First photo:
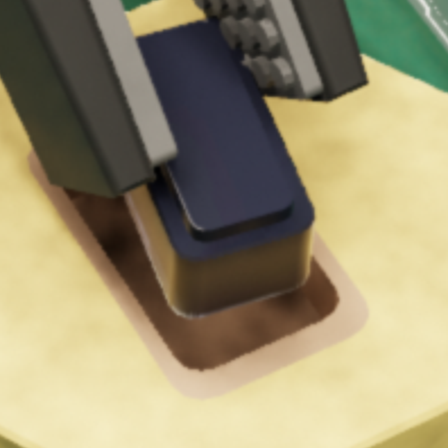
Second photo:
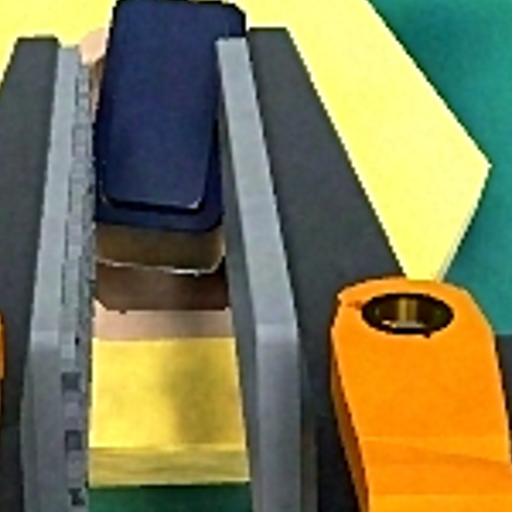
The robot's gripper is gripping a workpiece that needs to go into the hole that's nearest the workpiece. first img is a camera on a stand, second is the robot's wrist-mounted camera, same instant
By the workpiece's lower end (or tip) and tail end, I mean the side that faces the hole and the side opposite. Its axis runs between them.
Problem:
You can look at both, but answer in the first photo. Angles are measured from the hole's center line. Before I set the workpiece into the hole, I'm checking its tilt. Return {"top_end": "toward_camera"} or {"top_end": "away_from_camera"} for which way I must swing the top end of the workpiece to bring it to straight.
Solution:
{"top_end": "away_from_camera"}

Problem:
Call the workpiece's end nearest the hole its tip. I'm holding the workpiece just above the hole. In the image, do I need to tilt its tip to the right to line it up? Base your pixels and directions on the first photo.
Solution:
Yes

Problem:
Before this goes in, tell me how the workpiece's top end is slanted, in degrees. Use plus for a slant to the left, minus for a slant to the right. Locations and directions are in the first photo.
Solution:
-2°

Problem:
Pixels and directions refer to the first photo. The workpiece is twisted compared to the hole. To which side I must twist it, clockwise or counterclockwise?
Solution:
Counterclockwise

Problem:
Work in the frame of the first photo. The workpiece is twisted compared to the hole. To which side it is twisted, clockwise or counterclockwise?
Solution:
Clockwise

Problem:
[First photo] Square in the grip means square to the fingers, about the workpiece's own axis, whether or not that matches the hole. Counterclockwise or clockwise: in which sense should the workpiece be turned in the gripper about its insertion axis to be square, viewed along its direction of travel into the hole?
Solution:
Counterclockwise

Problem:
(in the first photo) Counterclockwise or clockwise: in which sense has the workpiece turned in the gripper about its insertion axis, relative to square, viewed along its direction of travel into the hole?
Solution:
Clockwise
